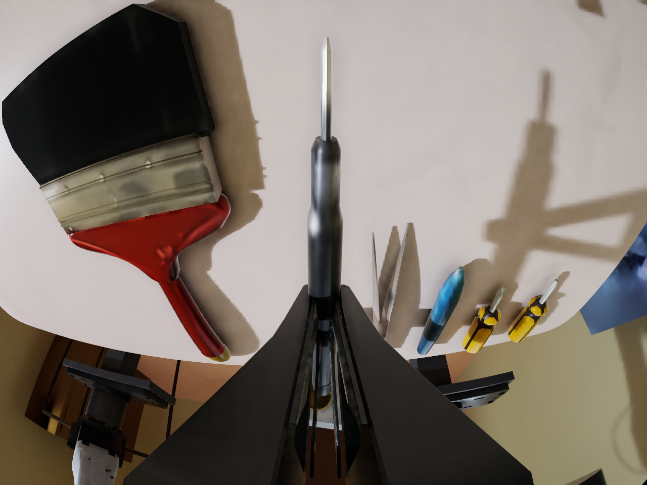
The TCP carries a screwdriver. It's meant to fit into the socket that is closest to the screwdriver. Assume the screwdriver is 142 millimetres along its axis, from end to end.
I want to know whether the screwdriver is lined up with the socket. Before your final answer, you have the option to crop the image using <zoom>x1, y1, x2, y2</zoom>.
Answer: <zoom>290, 340, 390, 440</zoom>
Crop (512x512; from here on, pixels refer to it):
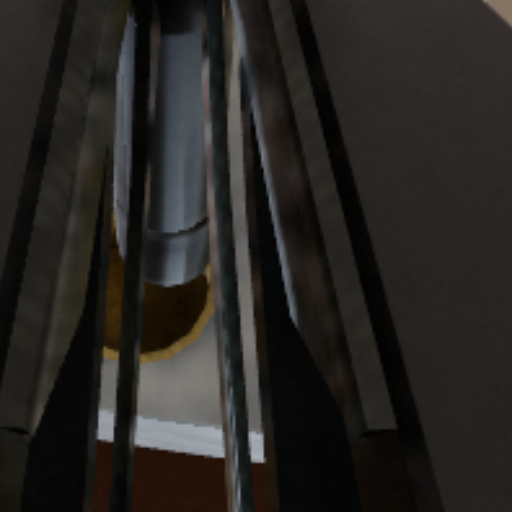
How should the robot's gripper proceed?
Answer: Tilt the screwdriver's back end 4.5° left and 4.1° towards the camera, pivoting on its leading end. Move the screwdriver 0.39 cm left and 0.17 cm towards the camera. Then guide it straight in.
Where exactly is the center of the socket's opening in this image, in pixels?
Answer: (137, 281)
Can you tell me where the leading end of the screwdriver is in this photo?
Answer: (167, 239)
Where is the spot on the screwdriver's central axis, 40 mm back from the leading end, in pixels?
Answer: (170, 33)
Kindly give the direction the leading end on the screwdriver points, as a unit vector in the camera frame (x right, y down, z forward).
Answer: [-0.01, 0.79, 0.61]
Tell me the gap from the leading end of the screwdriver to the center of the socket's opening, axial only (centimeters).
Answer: 0.64 cm
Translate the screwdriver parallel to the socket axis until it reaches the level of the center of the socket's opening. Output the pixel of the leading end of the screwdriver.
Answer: (171, 258)
